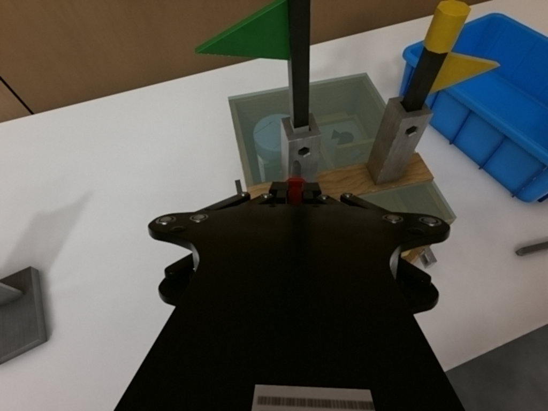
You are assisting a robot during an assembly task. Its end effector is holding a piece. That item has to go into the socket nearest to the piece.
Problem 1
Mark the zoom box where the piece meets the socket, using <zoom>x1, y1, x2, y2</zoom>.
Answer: <zoom>240, 130, 340, 230</zoom>
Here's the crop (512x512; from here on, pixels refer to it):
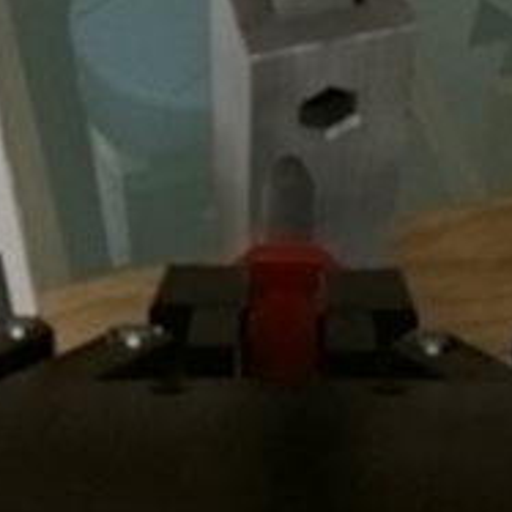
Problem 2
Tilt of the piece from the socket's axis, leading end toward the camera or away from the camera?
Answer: away
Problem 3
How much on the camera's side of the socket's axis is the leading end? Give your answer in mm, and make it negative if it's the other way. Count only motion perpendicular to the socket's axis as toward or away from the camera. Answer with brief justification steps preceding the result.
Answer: Leading end at (289, 165), socket at (329, 113)
Gap along the axis ≈ 3.8 mm
Pushed straight in, it lands at (282, 141)
Its miss has a component of 10.3 px away from the camera
Scale that way ≈ 5.27 px/mm
Offset = 10.3 / 5.27 = 2.0 mm
=> -2.0
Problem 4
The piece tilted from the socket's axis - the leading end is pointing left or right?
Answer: right
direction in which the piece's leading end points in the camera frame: [0.07, -0.65, 0.75]
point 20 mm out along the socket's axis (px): (377, 242)
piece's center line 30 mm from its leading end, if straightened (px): (359, 369)
